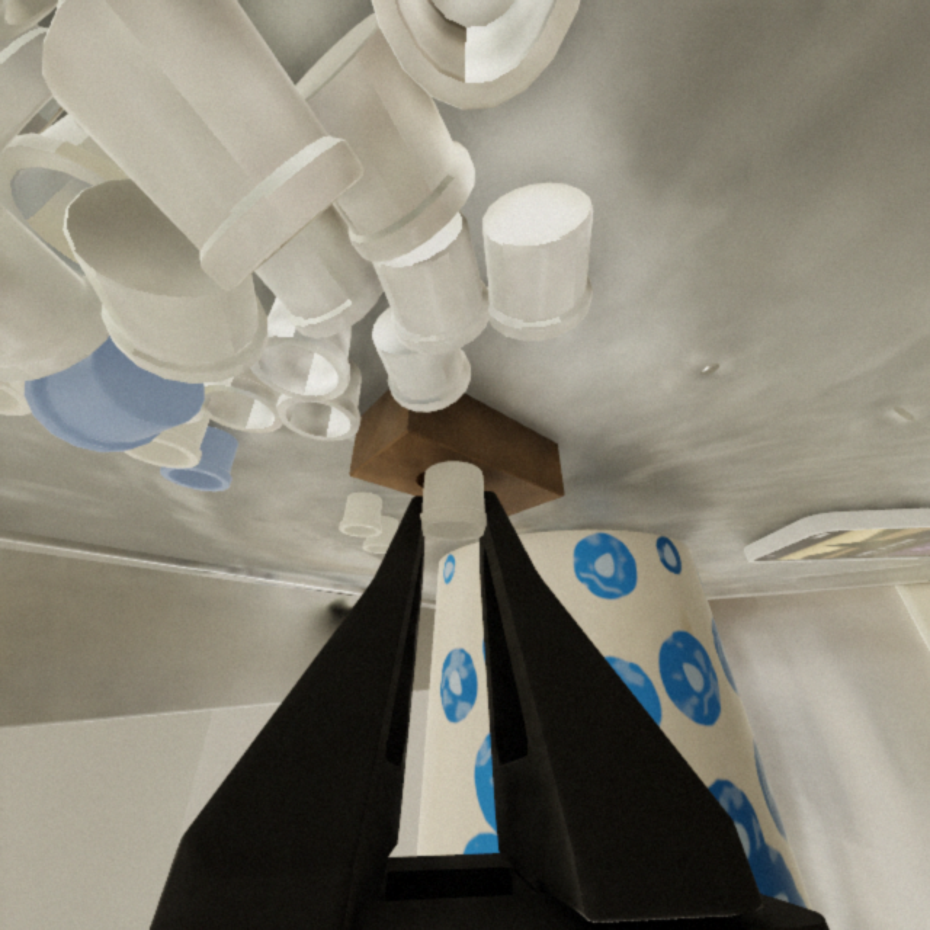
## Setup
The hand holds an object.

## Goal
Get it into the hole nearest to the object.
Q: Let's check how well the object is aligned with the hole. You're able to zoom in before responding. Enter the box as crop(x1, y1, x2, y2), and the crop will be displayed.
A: crop(380, 420, 540, 580)
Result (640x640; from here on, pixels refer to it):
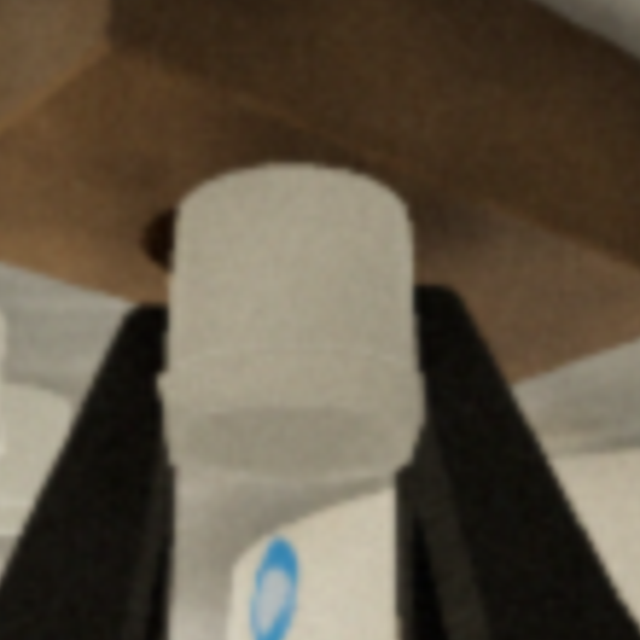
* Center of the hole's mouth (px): (257, 246)
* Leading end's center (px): (293, 216)
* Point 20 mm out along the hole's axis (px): (250, 498)
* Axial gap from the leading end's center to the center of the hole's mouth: 2 mm
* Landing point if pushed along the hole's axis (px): (293, 194)

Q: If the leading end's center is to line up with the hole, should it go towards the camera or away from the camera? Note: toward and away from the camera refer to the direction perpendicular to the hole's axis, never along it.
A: Away
